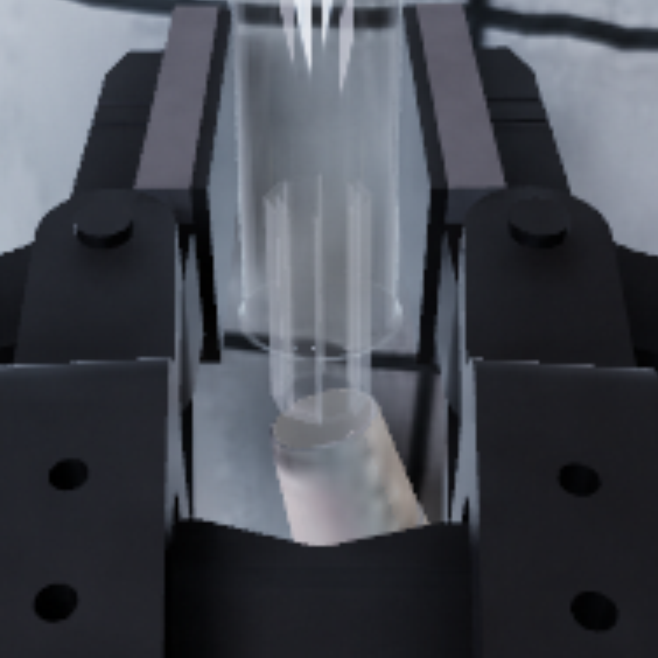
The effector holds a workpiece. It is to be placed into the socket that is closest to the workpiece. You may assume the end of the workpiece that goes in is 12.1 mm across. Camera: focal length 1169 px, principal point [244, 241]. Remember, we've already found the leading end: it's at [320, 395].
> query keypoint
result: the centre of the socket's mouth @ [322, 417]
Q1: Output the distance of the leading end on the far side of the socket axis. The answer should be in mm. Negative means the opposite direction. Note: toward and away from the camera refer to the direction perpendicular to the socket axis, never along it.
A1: 2
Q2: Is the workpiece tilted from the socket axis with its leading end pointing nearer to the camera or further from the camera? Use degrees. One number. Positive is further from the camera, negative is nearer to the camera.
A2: 8
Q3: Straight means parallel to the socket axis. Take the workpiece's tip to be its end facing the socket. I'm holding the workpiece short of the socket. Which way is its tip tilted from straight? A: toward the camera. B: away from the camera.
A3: B
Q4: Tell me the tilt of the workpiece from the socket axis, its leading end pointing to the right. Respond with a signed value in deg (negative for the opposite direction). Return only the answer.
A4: -14
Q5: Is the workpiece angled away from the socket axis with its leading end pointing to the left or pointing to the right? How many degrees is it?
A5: 14 deg left
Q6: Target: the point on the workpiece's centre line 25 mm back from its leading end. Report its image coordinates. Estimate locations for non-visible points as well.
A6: [318, 227]
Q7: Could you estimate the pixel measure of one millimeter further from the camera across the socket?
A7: 3.8
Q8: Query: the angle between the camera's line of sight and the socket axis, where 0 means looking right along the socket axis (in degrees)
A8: 60
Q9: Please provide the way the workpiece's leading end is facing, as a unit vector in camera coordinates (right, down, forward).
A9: [0.04, 0.88, 0.46]
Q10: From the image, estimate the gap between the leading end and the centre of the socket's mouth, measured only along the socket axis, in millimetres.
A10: 2
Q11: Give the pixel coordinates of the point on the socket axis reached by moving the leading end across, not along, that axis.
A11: [317, 403]
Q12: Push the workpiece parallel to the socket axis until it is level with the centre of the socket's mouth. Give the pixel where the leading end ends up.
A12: [325, 410]
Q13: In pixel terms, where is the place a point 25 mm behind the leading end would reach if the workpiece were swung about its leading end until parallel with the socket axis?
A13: [266, 226]
